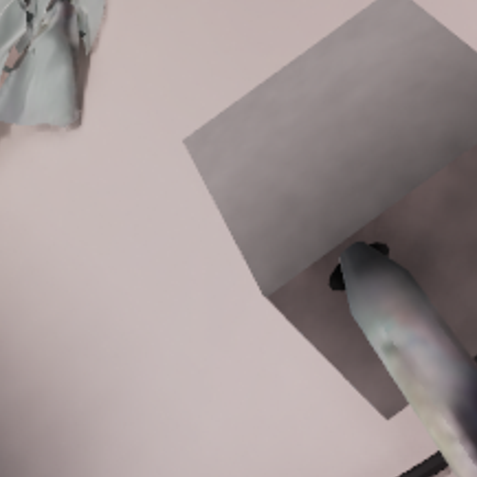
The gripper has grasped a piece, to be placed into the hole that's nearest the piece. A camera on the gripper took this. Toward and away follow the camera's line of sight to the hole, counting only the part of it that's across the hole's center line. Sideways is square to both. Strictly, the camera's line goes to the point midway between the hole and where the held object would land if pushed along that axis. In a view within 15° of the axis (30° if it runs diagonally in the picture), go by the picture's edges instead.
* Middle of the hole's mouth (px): [359, 267]
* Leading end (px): [351, 250]
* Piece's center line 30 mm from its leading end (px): [450, 392]
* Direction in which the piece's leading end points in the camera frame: [-0.49, -0.65, 0.58]
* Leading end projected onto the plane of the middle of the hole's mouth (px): [345, 241]
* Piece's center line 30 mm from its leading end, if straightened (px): [440, 379]
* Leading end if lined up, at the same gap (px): [365, 275]

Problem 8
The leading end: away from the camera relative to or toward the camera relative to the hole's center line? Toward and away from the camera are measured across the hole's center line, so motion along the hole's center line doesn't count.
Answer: Toward

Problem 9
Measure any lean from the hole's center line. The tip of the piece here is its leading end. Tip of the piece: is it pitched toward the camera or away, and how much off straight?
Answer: Toward, 8°

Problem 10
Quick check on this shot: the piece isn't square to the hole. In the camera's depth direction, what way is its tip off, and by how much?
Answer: Toward the camera, 8°
